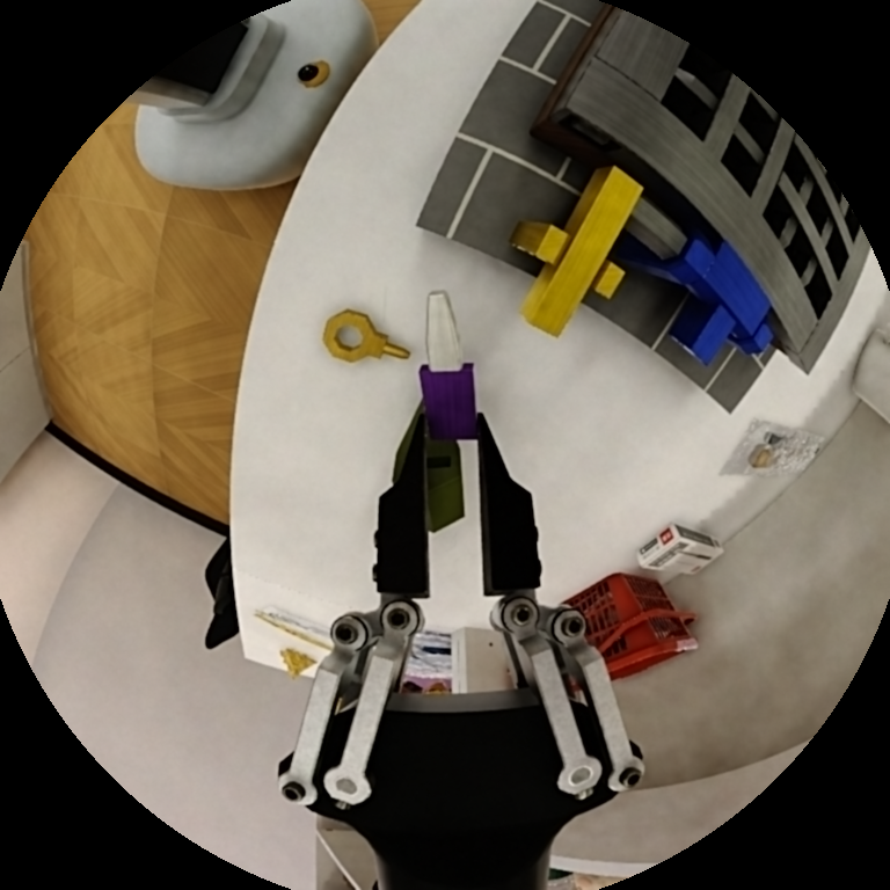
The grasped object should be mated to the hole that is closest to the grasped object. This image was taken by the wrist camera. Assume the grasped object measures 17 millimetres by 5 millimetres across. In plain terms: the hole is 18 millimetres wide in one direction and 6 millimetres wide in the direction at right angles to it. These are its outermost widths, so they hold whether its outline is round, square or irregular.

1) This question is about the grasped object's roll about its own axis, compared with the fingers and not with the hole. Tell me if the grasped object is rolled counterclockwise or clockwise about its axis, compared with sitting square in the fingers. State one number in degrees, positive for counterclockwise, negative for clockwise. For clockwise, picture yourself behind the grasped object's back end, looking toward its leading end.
-8

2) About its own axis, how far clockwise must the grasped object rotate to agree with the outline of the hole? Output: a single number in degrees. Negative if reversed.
-8

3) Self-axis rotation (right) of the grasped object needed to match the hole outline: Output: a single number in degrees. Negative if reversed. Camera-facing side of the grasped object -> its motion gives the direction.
8

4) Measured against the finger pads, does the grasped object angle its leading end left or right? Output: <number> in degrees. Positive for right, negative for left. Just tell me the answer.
6

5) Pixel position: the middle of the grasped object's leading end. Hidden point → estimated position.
(454, 435)

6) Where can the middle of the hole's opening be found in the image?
(426, 462)

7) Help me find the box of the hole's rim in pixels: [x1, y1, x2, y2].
[403, 456, 450, 469]

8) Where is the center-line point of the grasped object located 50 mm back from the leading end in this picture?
(437, 298)

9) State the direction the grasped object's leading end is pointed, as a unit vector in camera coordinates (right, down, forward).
[0.11, 0.75, 0.66]

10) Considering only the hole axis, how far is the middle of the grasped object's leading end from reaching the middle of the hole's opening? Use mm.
11.6 mm

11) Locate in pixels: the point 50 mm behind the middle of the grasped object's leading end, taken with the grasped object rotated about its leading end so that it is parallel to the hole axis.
(441, 297)

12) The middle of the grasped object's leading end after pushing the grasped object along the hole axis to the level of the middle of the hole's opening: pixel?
(456, 459)

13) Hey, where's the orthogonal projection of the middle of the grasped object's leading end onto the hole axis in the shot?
(423, 439)

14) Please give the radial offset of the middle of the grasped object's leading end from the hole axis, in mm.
11.3 mm
